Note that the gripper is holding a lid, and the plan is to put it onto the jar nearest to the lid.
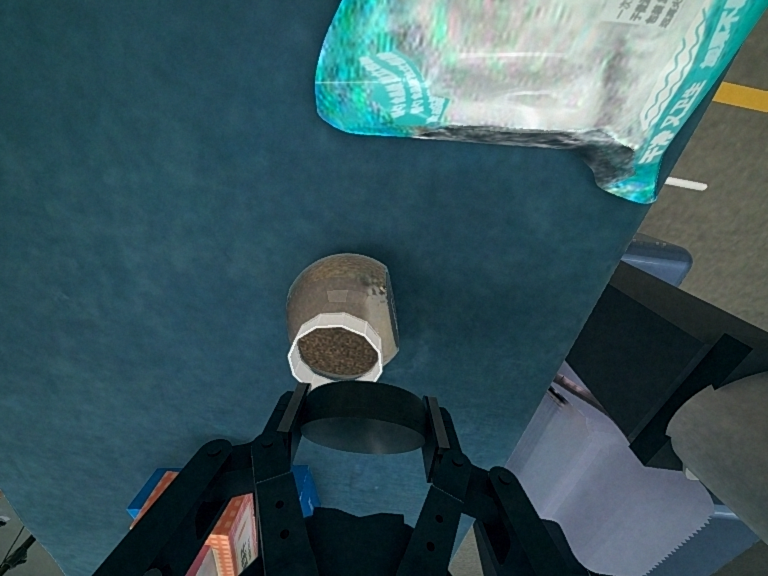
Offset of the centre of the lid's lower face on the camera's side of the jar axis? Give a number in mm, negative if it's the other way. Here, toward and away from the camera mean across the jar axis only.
-5.4

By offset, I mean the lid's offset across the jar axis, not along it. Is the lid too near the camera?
No

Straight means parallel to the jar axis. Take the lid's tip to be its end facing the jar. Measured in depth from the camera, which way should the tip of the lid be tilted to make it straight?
Away from the camera

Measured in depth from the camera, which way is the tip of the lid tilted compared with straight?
Toward the camera

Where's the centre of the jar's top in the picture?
(335, 364)

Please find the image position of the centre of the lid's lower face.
(366, 405)

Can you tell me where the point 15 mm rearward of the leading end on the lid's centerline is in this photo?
(363, 434)

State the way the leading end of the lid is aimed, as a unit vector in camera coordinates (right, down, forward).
[0.06, -0.74, 0.67]

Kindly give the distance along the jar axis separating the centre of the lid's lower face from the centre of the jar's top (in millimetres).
23.0 mm

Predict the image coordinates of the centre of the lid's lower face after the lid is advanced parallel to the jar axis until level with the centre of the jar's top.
(368, 375)
